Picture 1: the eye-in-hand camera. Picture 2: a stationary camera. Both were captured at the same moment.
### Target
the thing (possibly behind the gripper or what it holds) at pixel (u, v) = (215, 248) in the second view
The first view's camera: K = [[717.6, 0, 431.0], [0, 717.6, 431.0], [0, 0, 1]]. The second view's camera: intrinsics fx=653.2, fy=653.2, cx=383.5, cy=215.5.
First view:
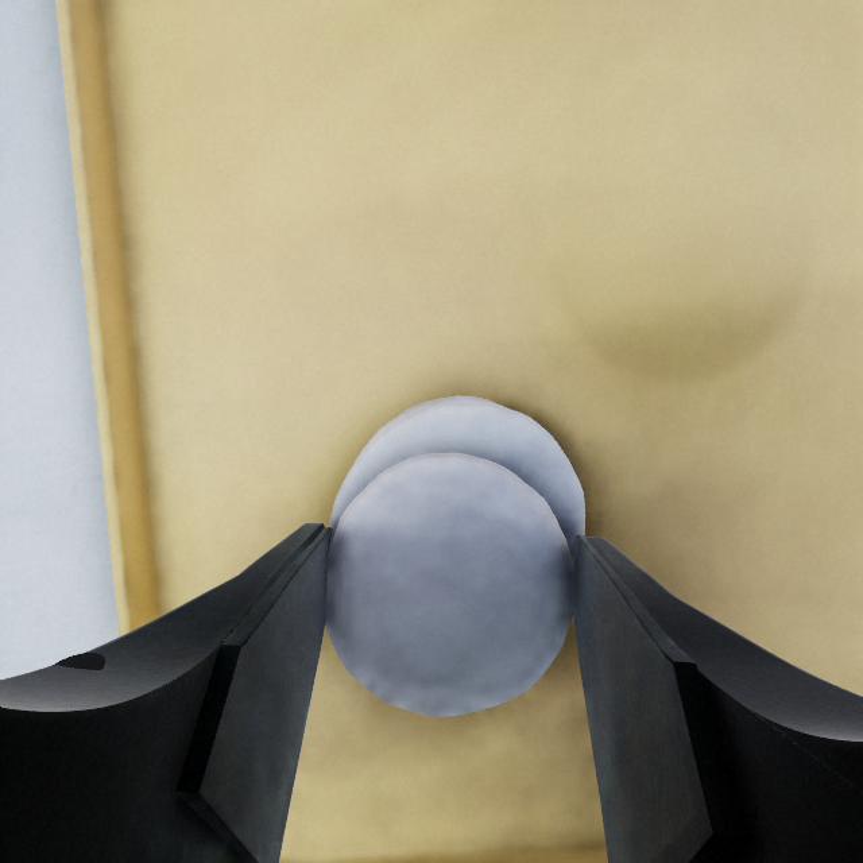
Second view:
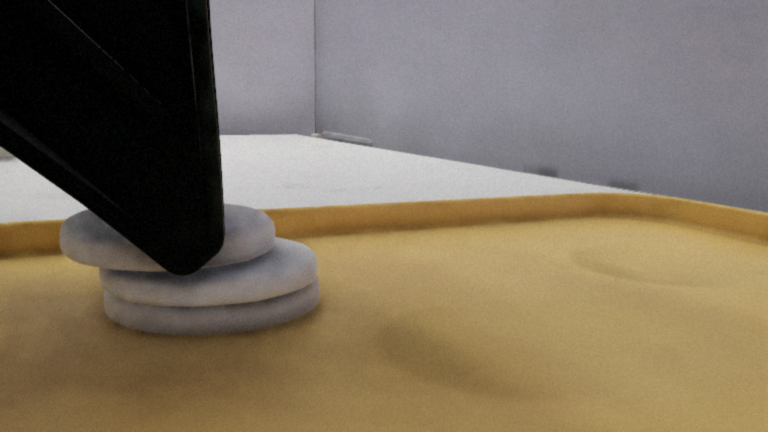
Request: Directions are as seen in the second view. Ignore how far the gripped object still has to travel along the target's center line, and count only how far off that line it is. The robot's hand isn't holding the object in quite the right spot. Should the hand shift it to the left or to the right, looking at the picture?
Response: It should shift it to the right.
